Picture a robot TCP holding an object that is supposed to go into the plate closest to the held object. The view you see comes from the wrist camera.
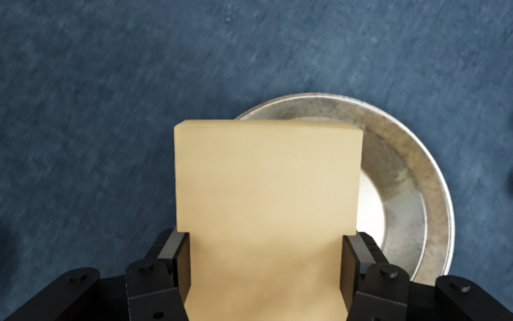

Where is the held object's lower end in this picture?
(265, 233)

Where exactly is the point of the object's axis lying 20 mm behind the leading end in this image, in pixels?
(265, 254)

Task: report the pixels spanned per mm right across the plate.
2.0

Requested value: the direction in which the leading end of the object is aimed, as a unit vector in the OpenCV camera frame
[0.03, -0.20, 0.98]

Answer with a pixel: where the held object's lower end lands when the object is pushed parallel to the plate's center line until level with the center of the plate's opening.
(266, 225)

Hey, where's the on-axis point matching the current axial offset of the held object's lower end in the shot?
(322, 236)

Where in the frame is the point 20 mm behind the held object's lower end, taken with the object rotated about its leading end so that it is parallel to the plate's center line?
(264, 243)

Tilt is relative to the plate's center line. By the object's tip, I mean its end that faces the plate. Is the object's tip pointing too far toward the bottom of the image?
No

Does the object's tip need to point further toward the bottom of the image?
Yes

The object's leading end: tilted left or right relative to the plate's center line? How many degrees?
Left, 1 degree

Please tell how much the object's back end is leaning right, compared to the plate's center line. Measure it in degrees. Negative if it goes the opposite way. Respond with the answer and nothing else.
+1

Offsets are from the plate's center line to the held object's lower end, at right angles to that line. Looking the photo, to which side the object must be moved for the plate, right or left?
Right

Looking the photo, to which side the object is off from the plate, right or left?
Left
